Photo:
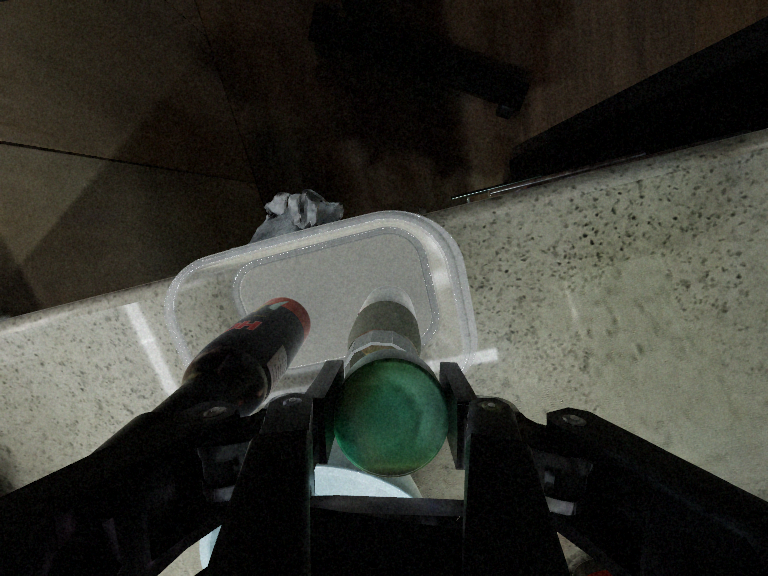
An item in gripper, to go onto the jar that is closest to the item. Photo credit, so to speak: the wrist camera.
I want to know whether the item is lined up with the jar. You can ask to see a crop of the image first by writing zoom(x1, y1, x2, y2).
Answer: zoom(280, 280, 490, 490)
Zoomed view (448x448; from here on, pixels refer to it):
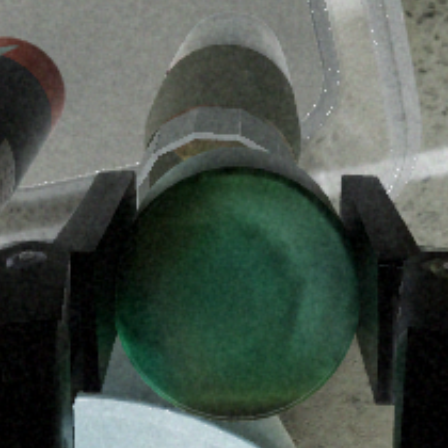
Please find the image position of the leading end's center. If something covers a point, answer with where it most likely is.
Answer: (235, 258)
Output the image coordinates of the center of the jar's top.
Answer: (214, 210)
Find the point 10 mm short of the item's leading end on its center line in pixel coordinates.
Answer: (234, 279)
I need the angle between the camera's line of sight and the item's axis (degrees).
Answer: 20
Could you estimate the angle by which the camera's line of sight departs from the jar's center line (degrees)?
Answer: 32
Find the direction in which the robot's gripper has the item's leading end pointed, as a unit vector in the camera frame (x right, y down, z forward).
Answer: [0.03, 0.00, 1.00]
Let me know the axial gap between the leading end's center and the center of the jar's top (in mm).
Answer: 17
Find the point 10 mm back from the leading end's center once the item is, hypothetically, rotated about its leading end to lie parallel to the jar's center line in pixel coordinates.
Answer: (233, 294)
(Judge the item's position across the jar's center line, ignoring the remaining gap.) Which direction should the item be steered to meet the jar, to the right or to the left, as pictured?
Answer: It should be steered to the left.
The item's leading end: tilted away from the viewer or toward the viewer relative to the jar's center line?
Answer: away
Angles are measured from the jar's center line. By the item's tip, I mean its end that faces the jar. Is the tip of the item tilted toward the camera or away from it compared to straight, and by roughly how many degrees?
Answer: Away from the camera, 15°
